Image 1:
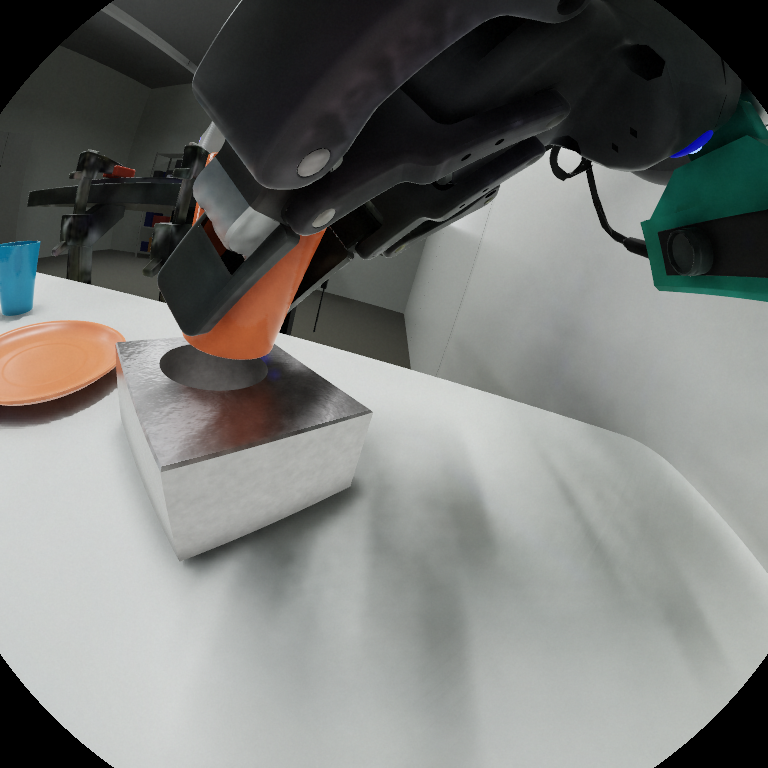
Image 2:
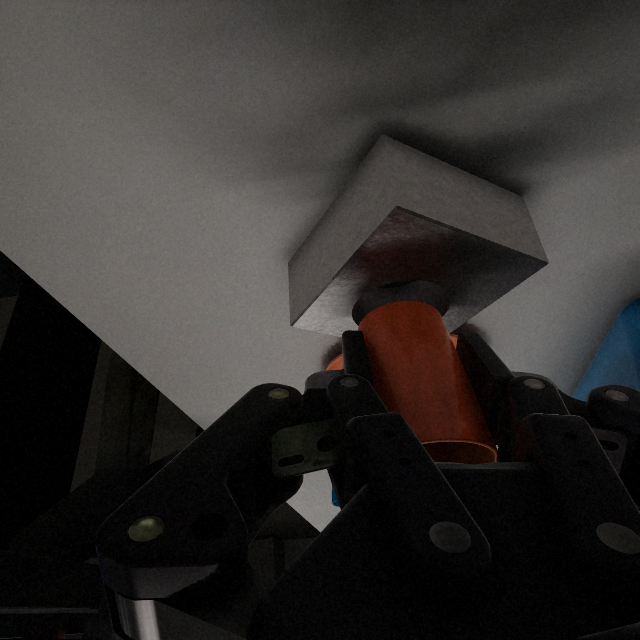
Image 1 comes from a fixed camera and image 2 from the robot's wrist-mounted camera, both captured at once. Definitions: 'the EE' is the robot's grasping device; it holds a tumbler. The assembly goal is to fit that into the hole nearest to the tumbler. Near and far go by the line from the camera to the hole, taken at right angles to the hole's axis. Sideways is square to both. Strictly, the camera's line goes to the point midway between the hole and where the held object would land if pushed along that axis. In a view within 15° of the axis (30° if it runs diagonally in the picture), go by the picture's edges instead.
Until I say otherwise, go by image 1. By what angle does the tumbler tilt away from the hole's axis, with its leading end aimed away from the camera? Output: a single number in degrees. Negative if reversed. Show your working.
Leading end at x=227, y=338
10 mm back along its center line: x=233, y=308
If it were straight, that would be at x=231, y=307
The difference has a component of 0.5 px closer to the camera
At about 0.79 px/mm, that's 0.5 / 0.79 = 0.6 mm
Its rear end leans asin(0.6 / 10) = 3° that way, so its leading end points farther from the camera
Answer: 3
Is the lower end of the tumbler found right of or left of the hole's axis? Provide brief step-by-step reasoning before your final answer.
Leading end at x=227, y=338, hole at x=213, y=363
Gap along the axis ≈ 9.0 mm
Pushed straight in, it lands at x=224, y=364
Its miss has a component of 10.6 px right
Scale that way ≈ 2.93 px/mm
Offset = 10.6 / 2.93 = 3.6 mm
Answer: right
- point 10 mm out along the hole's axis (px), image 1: x=216, y=334
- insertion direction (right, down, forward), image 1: [-0.28, 0.89, 0.37]
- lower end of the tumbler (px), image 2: x=399, y=326
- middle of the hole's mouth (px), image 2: x=400, y=309
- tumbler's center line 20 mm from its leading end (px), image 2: x=408, y=374
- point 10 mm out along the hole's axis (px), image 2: x=404, y=332
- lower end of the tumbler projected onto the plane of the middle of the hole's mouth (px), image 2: x=395, y=305
